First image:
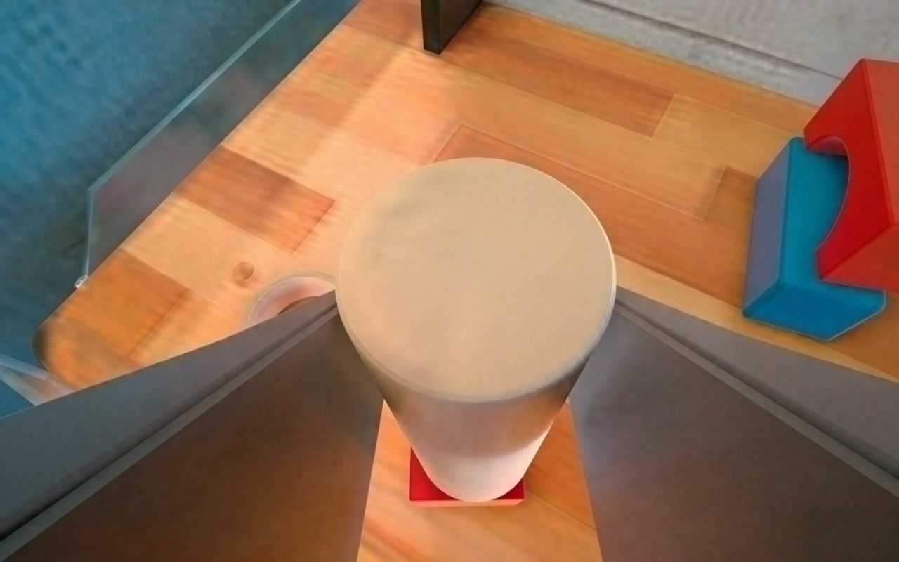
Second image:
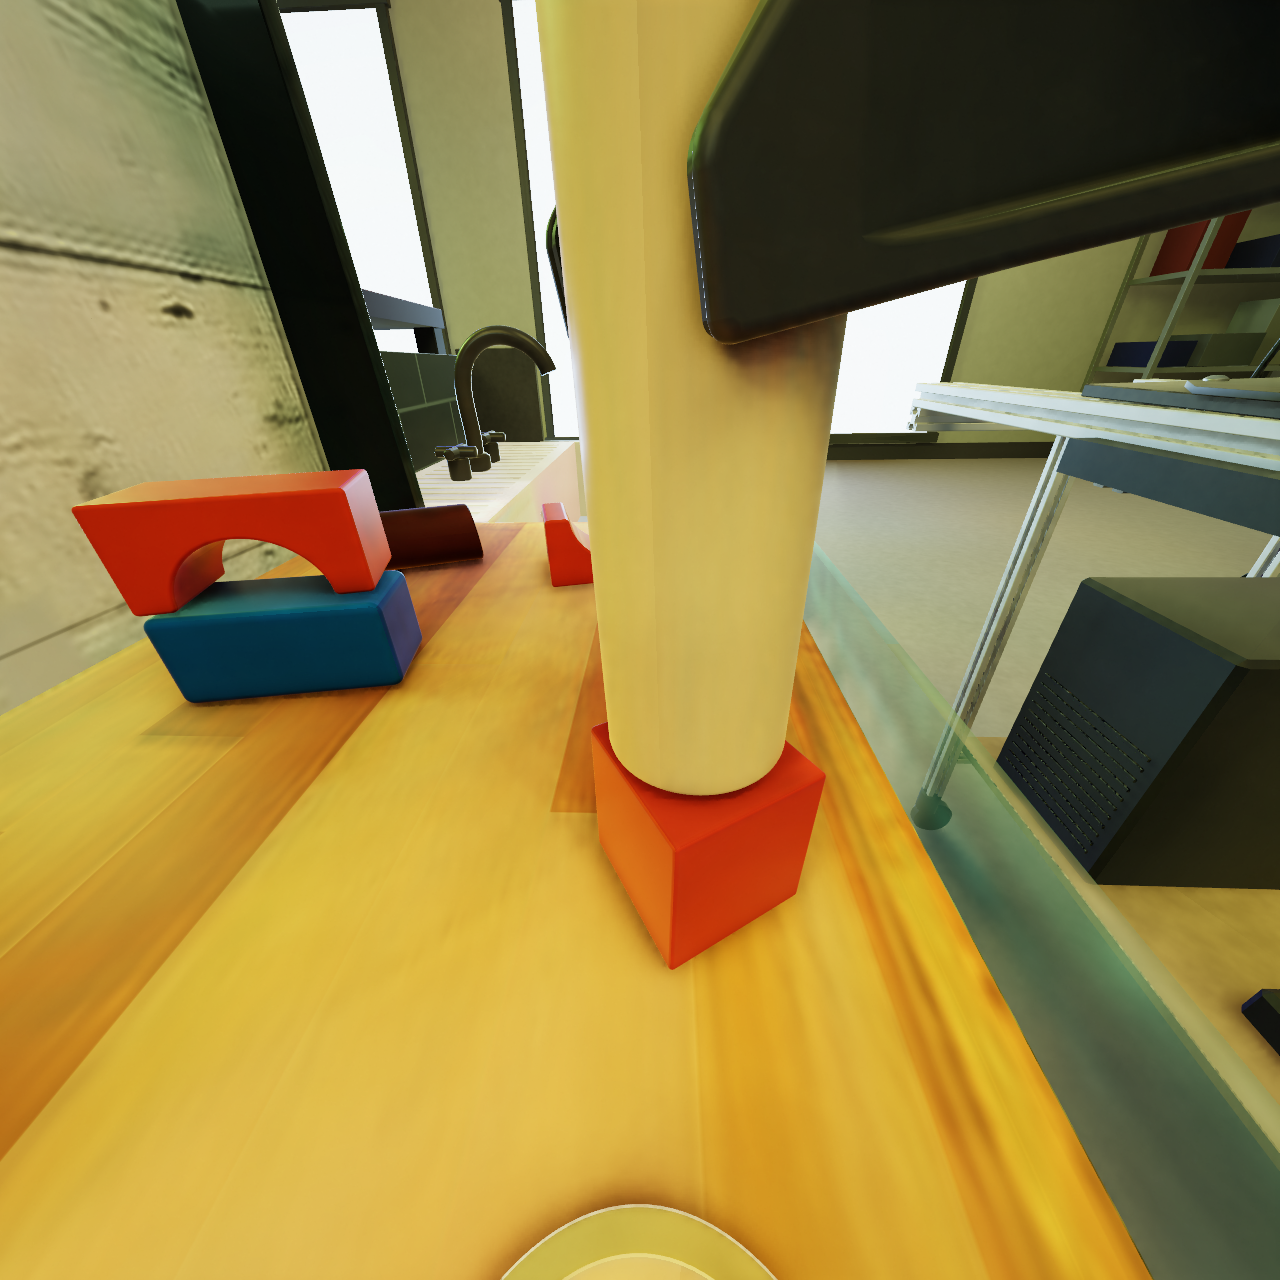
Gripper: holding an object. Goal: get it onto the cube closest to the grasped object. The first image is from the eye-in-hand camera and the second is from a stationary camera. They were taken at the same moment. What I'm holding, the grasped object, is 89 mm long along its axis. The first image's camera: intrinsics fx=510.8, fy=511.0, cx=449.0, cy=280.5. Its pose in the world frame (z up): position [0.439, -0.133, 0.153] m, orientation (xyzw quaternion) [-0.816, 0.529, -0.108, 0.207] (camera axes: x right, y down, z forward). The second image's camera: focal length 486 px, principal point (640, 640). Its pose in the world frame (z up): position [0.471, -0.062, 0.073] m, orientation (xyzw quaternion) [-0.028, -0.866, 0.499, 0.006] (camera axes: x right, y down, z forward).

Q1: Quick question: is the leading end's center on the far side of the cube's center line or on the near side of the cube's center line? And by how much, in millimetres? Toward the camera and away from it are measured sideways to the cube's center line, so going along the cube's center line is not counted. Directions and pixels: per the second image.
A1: far side, 2.0 mm

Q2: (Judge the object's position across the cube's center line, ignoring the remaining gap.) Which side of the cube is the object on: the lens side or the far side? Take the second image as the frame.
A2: the far side

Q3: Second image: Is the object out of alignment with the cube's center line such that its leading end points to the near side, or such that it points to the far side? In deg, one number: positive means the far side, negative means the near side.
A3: 1.1

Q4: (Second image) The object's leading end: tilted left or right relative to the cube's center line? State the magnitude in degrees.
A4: right, 1.3°
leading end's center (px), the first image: (474, 441)
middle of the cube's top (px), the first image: (465, 441)
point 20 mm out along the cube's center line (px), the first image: (464, 426)
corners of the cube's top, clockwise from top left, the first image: (411, 388), (517, 386), (526, 500), (408, 501)
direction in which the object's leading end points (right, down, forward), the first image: [0.04, 0.48, 0.88]
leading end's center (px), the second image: (695, 730)
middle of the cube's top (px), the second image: (701, 748)
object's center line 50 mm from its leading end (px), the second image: (702, 399)
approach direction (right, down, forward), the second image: [0.02, 0.86, 0.50]
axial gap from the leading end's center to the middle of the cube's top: 2.0 mm
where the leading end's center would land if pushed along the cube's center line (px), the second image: (694, 739)
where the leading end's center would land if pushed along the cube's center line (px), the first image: (474, 442)
